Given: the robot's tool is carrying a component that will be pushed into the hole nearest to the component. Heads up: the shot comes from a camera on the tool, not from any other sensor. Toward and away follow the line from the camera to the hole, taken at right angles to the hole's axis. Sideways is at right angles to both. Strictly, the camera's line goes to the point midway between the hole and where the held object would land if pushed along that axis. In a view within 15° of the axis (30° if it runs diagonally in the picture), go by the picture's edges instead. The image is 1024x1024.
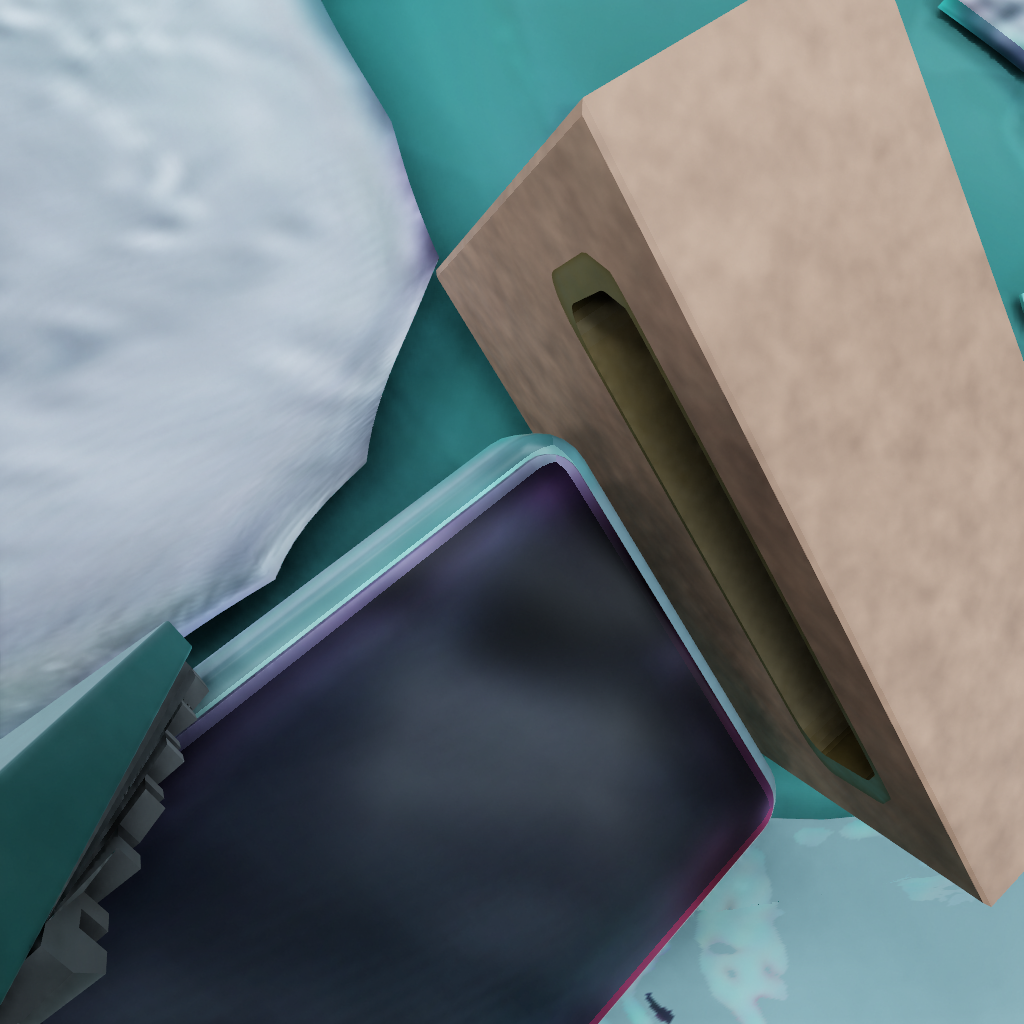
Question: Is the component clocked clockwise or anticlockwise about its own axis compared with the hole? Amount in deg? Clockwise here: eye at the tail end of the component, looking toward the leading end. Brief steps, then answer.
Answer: Across its leading end, its midline runs from (555,431) to (764,775)
Matched to the hole, that would run from (552,432) to (767,777)
So it's rolled about 1° clockwise
Answer: 1° clockwise
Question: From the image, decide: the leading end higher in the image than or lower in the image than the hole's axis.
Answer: Lower
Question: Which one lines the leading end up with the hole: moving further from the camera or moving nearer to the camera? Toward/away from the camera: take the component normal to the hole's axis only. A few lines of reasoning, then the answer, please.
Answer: Leading end at (670,621), hole at (732,561)
Gap along the axis ≈ 6.9 mm
Pushed straight in, it lands at (703,593)
Its miss has a component of 42.6 px further from the camera
Scale that way ≈ 2.63 px/mm
Offset = 42.6 / 2.63 = 16.2 mm
Answer: Nearer
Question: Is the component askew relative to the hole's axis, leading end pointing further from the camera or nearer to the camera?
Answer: Further
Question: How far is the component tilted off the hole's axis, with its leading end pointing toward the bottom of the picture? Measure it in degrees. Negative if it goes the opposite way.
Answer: -4
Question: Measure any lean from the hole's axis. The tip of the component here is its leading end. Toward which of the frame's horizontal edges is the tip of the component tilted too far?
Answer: Toward the top edge
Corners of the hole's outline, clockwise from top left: (564,308), (613,284), (884,790), (811,747)
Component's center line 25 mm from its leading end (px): (551,736)
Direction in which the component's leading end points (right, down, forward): [0.75, -0.60, 0.29]
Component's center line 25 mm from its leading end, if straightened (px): (542,727)
